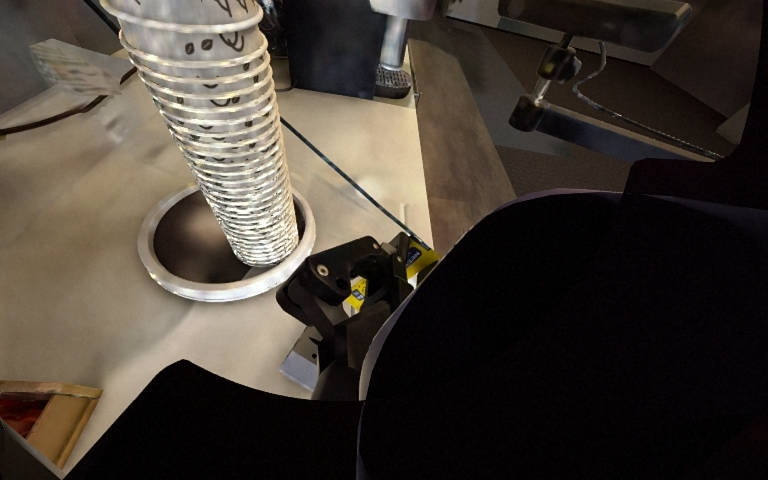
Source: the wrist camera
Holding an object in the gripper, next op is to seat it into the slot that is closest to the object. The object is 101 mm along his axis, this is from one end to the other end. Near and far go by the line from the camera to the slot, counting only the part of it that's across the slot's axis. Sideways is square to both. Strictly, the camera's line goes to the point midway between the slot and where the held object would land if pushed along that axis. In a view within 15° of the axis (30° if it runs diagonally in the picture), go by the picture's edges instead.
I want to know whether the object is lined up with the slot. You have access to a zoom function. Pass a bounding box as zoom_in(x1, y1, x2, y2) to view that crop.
zoom_in(280, 170, 470, 360)
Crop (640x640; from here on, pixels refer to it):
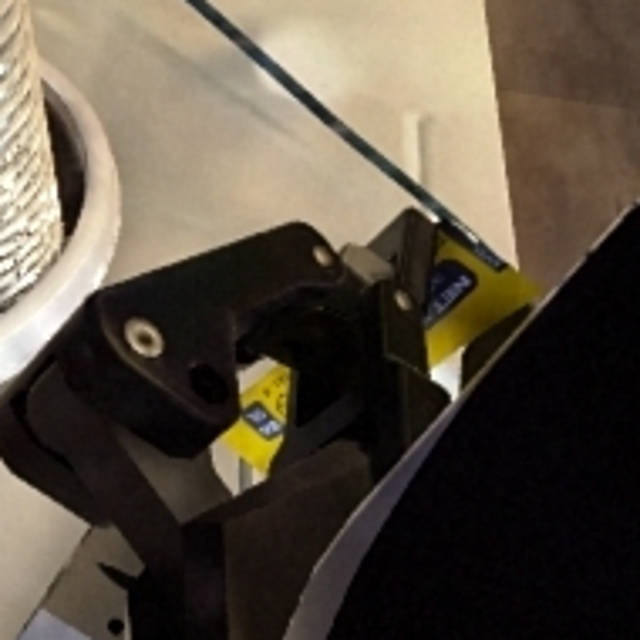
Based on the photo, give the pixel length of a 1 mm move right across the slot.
3.2
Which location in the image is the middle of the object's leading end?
(241,456)
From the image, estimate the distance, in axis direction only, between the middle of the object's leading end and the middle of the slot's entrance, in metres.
0.0678 m
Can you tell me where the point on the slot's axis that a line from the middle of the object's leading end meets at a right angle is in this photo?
(239,460)
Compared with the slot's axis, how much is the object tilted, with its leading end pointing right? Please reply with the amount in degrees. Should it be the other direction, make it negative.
-9.3
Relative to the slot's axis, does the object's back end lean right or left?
Right
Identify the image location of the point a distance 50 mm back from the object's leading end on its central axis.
(355,365)
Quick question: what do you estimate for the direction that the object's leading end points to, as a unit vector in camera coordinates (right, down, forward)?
[-0.65, 0.59, 0.48]
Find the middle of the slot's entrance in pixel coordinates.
(136,587)
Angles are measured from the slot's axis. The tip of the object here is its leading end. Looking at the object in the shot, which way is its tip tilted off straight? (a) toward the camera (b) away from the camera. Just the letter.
b
